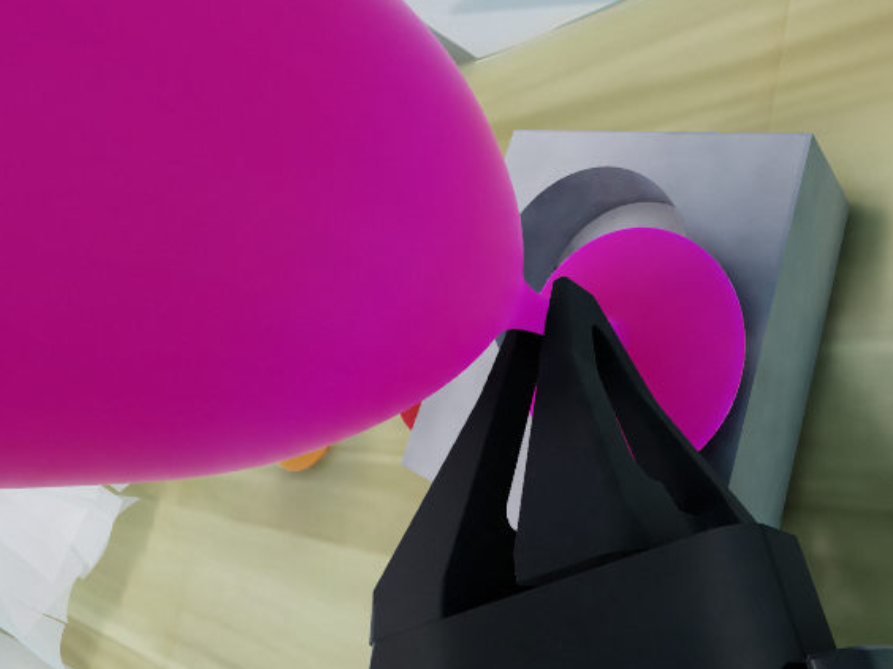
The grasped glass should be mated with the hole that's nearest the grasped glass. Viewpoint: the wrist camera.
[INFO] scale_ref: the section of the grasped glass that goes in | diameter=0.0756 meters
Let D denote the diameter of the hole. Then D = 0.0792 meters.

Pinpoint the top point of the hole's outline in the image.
(624, 168)
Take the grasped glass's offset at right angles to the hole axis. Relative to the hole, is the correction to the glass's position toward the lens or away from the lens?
Away from the lens
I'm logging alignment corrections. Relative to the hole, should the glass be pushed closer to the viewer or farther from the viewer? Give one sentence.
It should be pushed farther from the viewer.
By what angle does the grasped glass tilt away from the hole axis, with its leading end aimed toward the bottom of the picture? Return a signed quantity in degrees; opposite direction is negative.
0
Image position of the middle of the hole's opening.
(578, 274)
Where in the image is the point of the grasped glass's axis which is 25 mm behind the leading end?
(577, 329)
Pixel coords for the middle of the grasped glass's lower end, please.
(623, 346)
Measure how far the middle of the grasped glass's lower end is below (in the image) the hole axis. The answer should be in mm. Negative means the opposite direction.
+15.1
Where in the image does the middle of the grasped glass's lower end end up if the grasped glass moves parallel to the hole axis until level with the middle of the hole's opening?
(625, 347)
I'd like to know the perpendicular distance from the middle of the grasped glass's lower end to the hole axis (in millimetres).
31.6
